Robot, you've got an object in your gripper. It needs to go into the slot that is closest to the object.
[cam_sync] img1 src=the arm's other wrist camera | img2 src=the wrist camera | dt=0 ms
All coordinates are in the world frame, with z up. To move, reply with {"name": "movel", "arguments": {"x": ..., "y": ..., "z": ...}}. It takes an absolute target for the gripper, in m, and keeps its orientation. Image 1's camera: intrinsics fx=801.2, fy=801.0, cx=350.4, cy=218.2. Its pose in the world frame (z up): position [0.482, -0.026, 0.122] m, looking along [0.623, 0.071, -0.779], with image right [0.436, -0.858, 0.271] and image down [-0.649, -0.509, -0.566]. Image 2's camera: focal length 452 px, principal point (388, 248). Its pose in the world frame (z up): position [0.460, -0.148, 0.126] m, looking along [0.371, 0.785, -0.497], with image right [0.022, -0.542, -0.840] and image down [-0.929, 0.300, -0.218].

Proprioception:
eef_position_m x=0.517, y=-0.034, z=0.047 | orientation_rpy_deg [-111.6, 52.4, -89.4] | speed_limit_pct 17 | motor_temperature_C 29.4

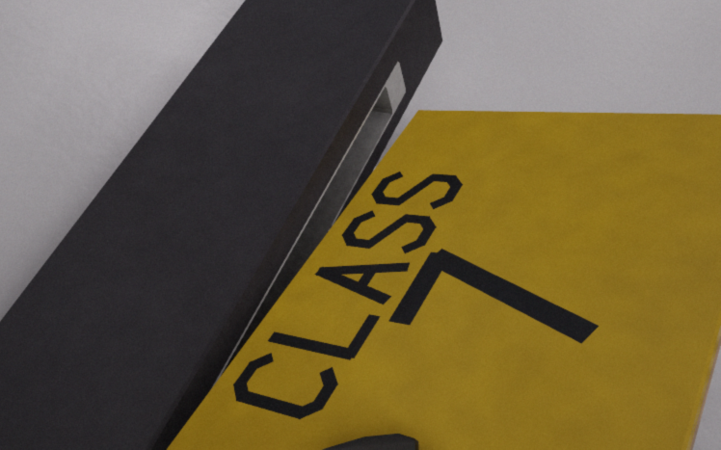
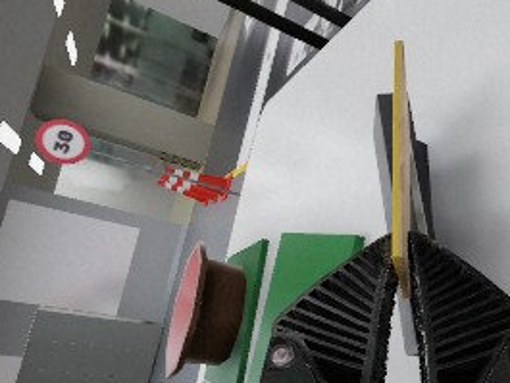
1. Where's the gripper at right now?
x=0.517, y=-0.034, z=0.047
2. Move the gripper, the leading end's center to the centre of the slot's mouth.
{"name": "movel", "arguments": {"x": 0.518, "y": -0.032, "z": 0.041}}
